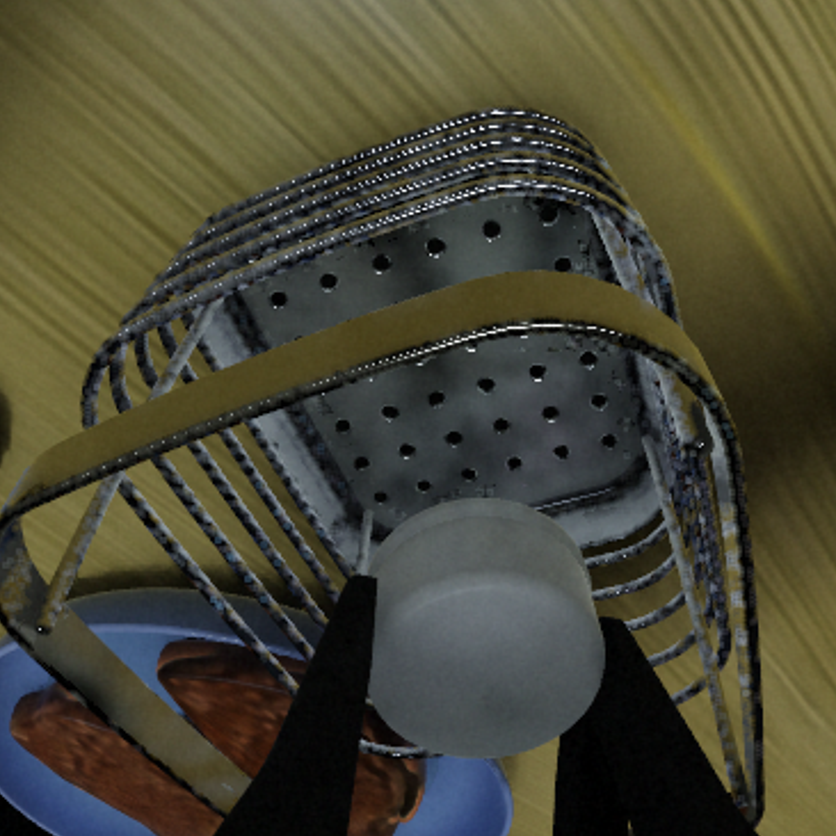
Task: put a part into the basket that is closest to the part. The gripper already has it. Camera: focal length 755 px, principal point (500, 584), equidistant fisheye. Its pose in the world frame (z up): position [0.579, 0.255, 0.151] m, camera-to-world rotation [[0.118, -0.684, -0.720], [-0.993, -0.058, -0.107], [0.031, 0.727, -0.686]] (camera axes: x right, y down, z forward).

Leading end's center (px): (477, 595)
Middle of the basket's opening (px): (447, 566)
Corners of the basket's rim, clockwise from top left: (47, 383), (626, 160), (728, 693), (363, 766)
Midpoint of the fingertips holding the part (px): (479, 622)
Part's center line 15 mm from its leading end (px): (484, 665)
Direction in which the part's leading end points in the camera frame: [-0.09, -0.56, 0.82]
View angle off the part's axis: 35°
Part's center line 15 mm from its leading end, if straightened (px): (478, 683)
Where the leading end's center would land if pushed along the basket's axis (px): (476, 564)
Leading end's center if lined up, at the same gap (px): (446, 597)
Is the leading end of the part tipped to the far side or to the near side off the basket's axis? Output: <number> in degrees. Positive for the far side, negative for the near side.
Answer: 12
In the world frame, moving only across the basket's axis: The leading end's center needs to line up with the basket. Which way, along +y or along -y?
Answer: +y
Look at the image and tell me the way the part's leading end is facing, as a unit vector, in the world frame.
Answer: [-0.22, 0.03, -0.98]
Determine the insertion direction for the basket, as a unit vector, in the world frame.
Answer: [0.00, 0.00, -1.00]
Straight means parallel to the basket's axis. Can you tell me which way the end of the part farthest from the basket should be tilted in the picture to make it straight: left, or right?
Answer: Left
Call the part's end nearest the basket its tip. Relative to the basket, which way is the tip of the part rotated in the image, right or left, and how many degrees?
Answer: Left, 3 degrees
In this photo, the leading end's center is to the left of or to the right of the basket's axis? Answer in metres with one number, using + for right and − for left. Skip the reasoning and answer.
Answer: 0.0043
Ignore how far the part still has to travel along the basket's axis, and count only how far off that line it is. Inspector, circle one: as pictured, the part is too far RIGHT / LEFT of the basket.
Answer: Right
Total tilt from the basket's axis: 13°
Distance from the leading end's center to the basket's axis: 0.0043 m
